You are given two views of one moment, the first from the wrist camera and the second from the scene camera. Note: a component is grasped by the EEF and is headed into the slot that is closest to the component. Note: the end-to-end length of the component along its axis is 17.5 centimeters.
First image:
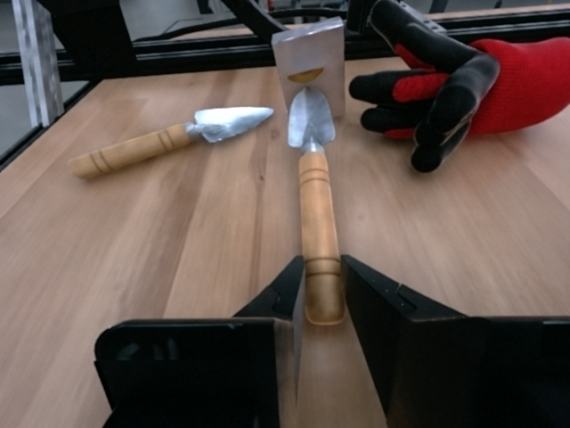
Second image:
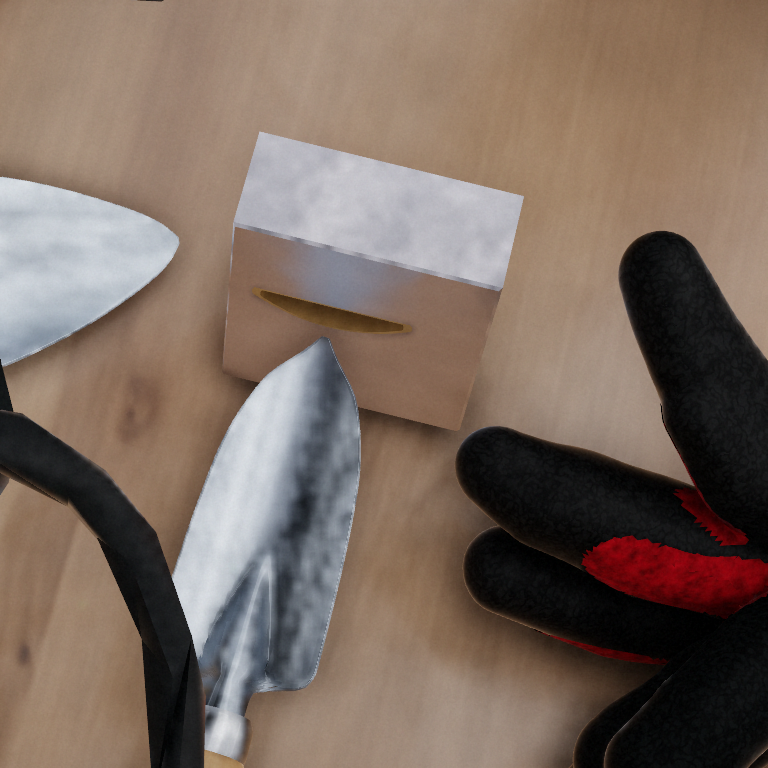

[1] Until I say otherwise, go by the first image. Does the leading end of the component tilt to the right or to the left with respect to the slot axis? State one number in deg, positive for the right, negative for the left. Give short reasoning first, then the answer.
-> Leading end at (306, 86)
50 mm back along its center line: (310, 127)
If it were straight, that would be at (310, 119)
The difference has a component of 1.7 px to the left
At about 1.47 px/mm, that's 1.7 / 1.47 = 1.2 mm
Its rear end leans asin(1.2 / 50) = 1° that way, so its leading end points to the right
Answer: +1
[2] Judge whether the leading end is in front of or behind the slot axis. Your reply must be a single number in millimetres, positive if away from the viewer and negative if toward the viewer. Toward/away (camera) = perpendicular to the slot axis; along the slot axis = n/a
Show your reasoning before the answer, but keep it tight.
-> The first image: leading end at (306, 86), slot at (305, 77)
The second image: leading end at (325, 337), slot at (330, 317)
Let g be the gap along the axis, d the offset away from the first image's camera, and s the offset to the right in the first image
s ≈ 0.0 mm
In the first image it looks 6.5 mm out along the axis: 0.37 g + 0.93 d = 6.5
In the second image it looks 4.1 mm out along the axis: 0.9 g + 0.44 d - 0.01 s = 4.1
Solving: g = 1.4 mm, d = 6.4 mm
Answer: +6.4
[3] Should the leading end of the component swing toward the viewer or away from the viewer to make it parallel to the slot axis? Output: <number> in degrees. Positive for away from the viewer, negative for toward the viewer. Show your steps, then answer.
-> If it were straight, the component would be seen about 23° from end-on
It's seen about 31° from end-on
Its rear end leans 31 - 23 = 8° away from the viewer, so its leading end points toward the viewer
Answer: +8
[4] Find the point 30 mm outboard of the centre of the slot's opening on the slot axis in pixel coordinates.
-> (307, 95)
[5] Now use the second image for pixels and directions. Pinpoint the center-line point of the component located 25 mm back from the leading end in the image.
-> (291, 455)
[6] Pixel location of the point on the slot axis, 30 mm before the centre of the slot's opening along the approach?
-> (294, 455)
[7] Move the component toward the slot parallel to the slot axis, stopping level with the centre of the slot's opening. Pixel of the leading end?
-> (327, 331)
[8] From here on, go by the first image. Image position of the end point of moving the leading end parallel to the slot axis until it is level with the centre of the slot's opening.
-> (306, 85)
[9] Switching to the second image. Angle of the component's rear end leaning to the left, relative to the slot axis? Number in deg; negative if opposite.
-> +1
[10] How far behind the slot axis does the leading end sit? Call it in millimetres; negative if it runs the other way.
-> +6.4
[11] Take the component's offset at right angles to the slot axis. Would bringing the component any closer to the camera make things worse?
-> No
